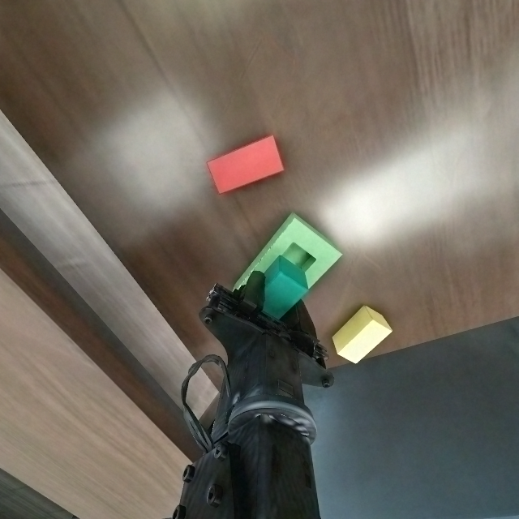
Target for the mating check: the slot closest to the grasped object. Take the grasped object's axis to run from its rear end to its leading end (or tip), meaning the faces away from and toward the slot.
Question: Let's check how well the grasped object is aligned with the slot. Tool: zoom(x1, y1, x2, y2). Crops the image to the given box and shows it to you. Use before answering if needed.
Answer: zoom(170, 130, 340, 300)
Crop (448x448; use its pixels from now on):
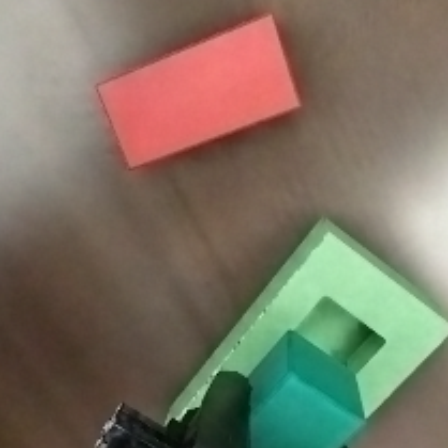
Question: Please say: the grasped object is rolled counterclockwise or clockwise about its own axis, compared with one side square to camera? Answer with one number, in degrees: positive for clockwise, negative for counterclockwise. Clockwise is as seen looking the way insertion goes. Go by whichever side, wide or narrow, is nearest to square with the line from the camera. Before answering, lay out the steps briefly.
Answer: Across its leading end, its midline runs from (235, 388) to (301, 430)
Square to the camera, that would run from (228, 407) to (310, 411)
So it's rolled about 35° clockwise
Answer: +35
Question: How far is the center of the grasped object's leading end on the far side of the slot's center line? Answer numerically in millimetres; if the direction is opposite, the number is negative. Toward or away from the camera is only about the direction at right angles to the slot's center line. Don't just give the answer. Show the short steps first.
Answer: Leading end at (269, 409), slot at (304, 376)
Gap along the axis ≈ 22.7 mm
Pushed straight in, it lands at (270, 380)
Its miss has a component of 3.0 px farther from the camera
Scale that way ≈ 2.3 px/mm
Offset = 3.0 / 2.3 = 1.3 mm
Answer: +1.3
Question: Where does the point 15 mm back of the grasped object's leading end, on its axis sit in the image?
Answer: (268, 435)
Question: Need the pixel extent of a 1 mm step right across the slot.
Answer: 2.6
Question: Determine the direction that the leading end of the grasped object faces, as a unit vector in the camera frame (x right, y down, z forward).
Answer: [0.07, -0.46, 0.88]
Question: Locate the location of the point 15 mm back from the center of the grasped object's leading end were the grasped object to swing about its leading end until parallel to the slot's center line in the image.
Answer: (268, 432)
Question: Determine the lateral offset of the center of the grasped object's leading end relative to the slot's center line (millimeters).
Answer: 13.1
